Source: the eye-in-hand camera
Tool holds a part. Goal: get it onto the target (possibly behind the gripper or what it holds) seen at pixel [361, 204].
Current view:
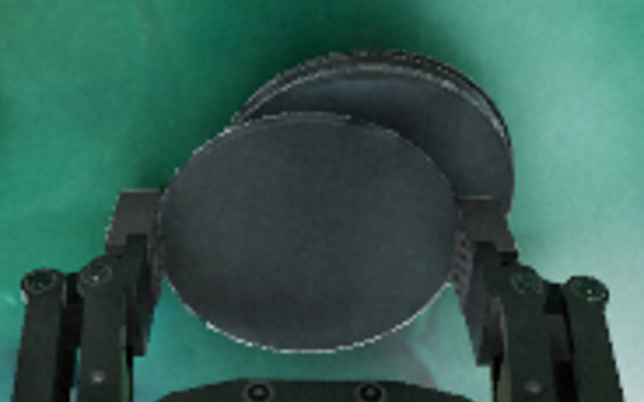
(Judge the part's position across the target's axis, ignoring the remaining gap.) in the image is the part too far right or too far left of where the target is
too far left

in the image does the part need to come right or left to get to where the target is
right

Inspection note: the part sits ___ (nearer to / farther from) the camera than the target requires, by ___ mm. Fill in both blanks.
Farther from, 5.1 mm
